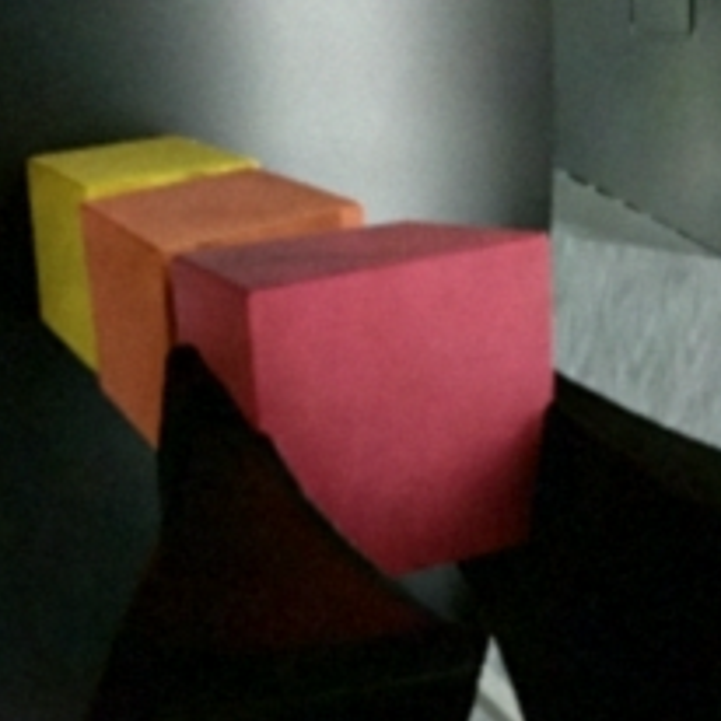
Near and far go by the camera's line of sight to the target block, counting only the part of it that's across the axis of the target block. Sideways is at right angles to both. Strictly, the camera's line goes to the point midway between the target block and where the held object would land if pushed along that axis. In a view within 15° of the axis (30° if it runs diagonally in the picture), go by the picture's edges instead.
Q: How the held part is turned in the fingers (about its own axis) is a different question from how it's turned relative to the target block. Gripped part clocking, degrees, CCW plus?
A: +5°
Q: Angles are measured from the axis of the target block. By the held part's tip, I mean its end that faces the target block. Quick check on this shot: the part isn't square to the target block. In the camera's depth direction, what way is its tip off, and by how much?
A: Away from the camera, 15°
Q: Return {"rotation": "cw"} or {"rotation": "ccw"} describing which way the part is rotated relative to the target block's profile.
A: {"rotation": "cw"}
